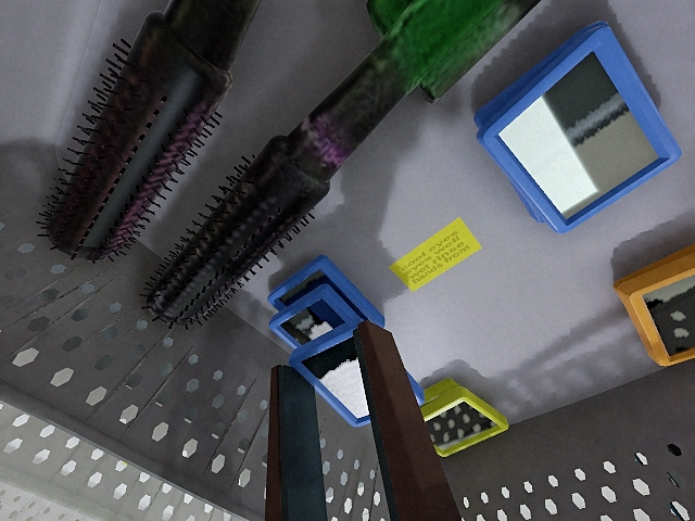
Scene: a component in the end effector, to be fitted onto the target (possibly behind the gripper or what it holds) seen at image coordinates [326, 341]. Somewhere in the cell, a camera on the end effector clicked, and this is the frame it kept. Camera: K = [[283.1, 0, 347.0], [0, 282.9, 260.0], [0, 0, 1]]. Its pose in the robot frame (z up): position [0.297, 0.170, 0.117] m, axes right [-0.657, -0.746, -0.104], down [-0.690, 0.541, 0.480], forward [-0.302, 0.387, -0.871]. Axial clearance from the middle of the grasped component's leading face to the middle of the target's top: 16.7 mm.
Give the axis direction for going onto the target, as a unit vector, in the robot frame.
[0.00, 0.00, -1.00]
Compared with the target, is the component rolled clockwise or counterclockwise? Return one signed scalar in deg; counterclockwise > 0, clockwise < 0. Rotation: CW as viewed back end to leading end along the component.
-0.3
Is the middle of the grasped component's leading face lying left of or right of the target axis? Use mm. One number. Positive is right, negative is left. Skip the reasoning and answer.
17.5
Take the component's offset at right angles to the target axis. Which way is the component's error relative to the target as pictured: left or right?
Right
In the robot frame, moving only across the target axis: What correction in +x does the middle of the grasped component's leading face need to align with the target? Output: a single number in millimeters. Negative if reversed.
12.1
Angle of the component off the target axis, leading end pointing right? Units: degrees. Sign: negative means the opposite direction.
2.4
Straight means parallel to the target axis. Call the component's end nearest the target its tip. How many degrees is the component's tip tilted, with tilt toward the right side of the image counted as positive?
2.4°
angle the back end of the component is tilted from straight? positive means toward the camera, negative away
+1.6°
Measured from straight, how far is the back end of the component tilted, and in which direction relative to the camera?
1.6°, toward the camera
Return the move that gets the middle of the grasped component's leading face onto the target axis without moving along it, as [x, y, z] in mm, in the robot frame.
[12.1, 12.8, 0.0]
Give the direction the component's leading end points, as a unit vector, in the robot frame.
[-0.05, -0.01, -1.00]
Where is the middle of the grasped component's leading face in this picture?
(357, 370)
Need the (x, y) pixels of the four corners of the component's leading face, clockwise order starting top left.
(289, 350), (360, 313), (425, 391), (355, 416)
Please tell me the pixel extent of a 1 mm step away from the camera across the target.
1.4
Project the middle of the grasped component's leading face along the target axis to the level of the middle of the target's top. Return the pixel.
(359, 344)
